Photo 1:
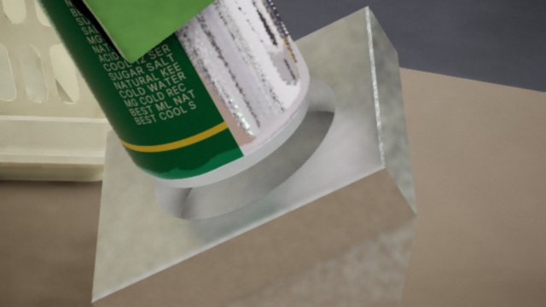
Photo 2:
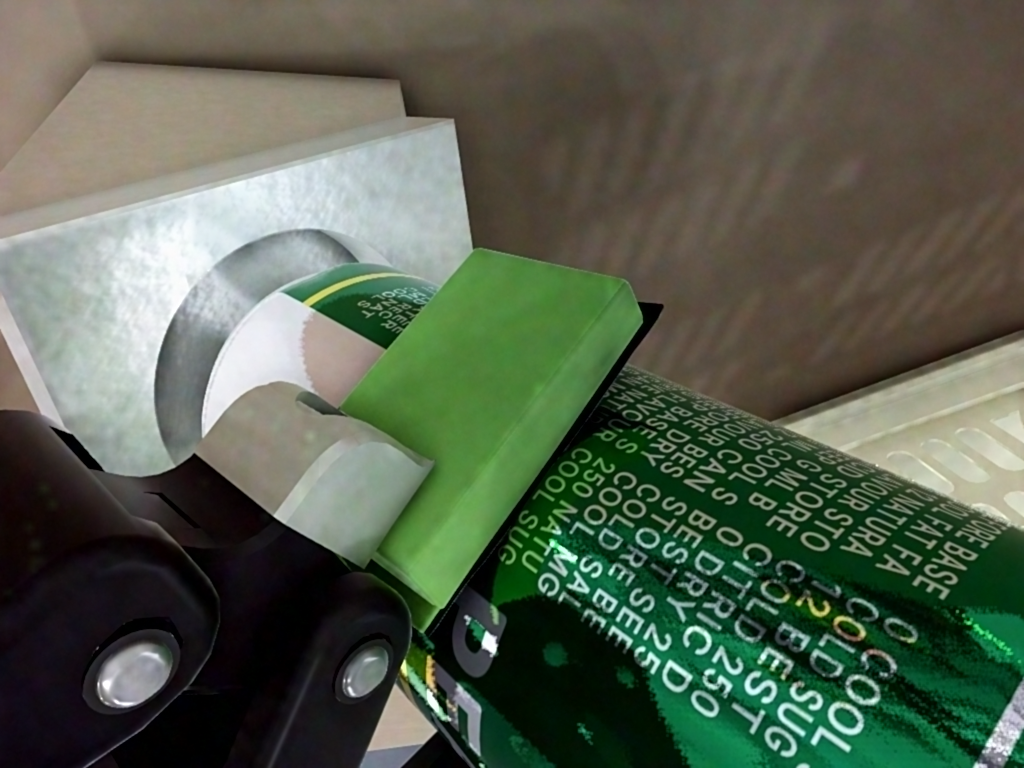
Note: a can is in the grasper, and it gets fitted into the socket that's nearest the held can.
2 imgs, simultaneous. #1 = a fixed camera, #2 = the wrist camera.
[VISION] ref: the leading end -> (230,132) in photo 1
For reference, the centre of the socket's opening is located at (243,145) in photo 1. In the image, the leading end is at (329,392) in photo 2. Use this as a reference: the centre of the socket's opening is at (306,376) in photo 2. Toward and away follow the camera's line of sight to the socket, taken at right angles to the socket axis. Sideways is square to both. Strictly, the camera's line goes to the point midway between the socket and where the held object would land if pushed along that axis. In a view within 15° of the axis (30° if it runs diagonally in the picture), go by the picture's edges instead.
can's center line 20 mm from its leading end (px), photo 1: (196,73)
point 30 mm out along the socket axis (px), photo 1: (187,62)
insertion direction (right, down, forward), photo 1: [0.49, 0.72, 0.50]
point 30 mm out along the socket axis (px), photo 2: (402,424)
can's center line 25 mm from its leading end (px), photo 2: (404,442)
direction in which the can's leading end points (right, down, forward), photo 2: [-0.66, -0.33, 0.67]
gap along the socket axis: 4 mm
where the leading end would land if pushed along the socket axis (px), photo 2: (319,386)
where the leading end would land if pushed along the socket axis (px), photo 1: (237,142)
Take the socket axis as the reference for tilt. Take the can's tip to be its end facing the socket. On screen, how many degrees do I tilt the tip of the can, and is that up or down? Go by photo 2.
5°, down
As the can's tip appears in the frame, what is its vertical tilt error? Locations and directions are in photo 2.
Tip tilted up
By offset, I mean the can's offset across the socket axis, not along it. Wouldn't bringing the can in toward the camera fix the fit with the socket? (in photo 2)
Yes
